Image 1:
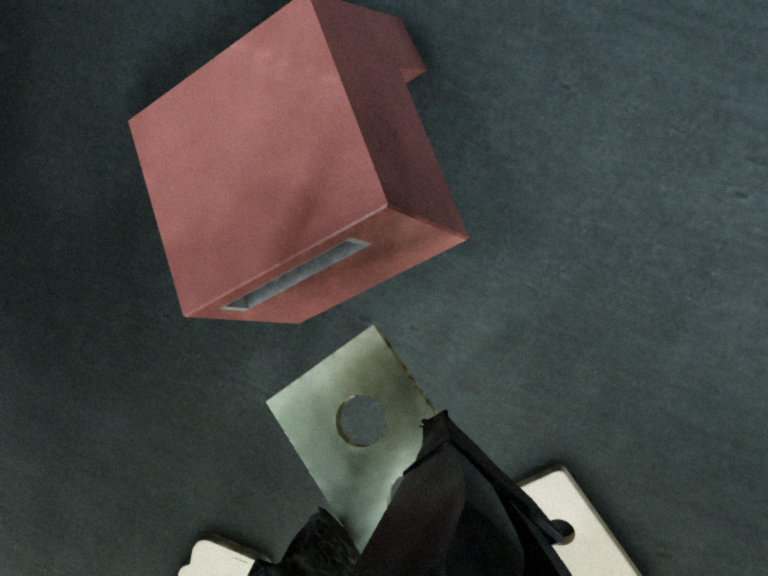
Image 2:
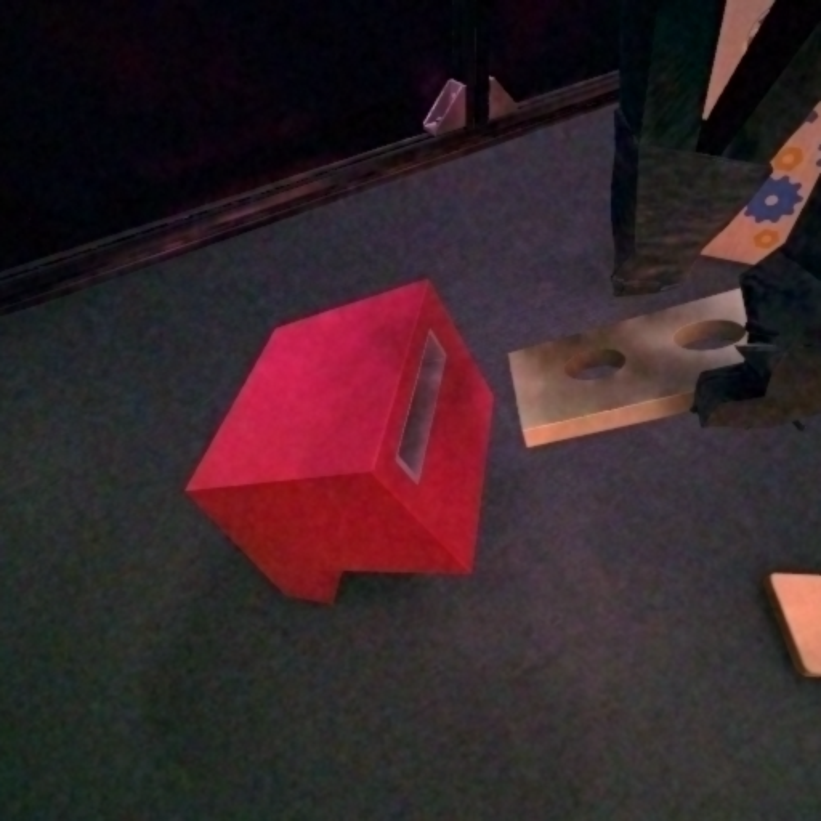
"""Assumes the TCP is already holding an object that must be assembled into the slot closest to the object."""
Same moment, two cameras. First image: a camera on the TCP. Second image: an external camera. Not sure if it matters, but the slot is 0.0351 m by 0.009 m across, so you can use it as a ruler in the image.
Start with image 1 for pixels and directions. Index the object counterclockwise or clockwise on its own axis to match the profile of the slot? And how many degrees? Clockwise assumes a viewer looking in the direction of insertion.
14 deg counterclockwise
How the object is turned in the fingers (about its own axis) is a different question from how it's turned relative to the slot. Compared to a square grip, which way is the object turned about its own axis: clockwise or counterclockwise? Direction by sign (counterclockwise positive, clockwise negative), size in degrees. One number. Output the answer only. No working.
-15
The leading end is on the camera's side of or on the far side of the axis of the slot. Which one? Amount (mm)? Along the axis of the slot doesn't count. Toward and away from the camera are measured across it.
2.3 mm to the far side
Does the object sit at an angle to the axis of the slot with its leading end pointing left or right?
Left
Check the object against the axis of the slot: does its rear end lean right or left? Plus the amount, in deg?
14 deg right
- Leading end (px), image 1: (321, 362)
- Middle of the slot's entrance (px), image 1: (294, 276)
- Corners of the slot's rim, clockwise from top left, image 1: (224, 306), (346, 240), (366, 246), (248, 308)
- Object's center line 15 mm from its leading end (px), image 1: (357, 419)
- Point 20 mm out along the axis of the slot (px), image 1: (321, 358)
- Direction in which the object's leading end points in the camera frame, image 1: [-0.56, -0.80, 0.22]
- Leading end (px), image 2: (515, 394)
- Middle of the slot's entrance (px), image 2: (424, 400)
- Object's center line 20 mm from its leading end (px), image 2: (619, 368)
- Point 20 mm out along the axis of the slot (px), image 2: (510, 384)
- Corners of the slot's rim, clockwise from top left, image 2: (429, 332), (445, 358), (418, 478), (397, 454)
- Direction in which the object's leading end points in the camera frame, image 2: [-0.93, 0.24, 0.26]
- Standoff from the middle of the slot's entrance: 20.5 mm
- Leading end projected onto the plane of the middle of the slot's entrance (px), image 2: (426, 410)
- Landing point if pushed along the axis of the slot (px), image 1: (293, 280)
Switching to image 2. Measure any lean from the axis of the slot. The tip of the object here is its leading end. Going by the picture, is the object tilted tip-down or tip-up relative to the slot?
tip-down
